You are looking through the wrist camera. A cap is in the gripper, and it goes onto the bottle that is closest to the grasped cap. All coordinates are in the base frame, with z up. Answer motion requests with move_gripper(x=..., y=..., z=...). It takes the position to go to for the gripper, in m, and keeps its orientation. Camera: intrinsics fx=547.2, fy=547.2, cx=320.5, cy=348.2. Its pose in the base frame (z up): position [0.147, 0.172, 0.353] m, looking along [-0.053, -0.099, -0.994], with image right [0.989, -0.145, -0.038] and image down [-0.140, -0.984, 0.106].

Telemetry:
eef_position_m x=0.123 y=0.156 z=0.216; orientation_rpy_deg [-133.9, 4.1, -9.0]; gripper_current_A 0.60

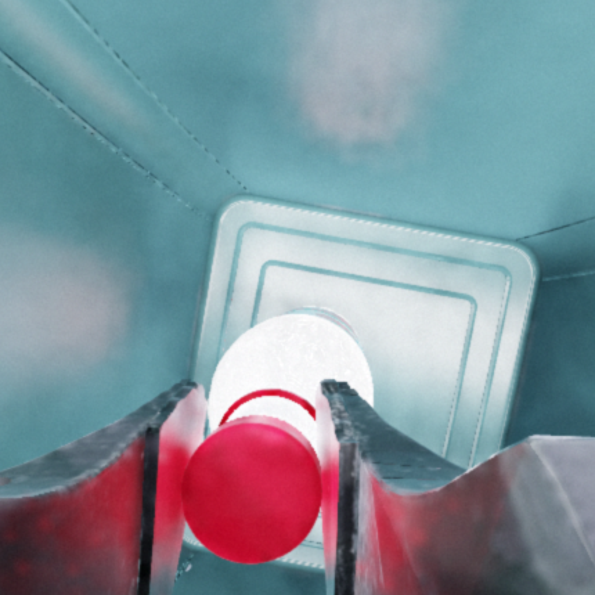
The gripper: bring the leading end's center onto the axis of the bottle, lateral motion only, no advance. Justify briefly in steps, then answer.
Now at x=0.123 y=0.156 z=0.216
Move by x=0.001 y=0.002 z=0.000
x: 0.123 + 0.001 = 0.124
y: 0.156 + 0.002 = 0.158
z: 0.216 + 0.000 = 0.216
=> move_gripper(x=0.124, y=0.158, z=0.216)
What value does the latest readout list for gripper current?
0.60 A
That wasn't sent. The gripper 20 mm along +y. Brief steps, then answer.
Now at x=0.123 y=0.156 z=0.216
Move by x=0.000 y=0.020 z=0.000
x: 0.123 + 0.000 = 0.123
y: 0.156 + 0.020 = 0.176
z: 0.216 + 0.000 = 0.216
=> move_gripper(x=0.123, y=0.176, z=0.216)
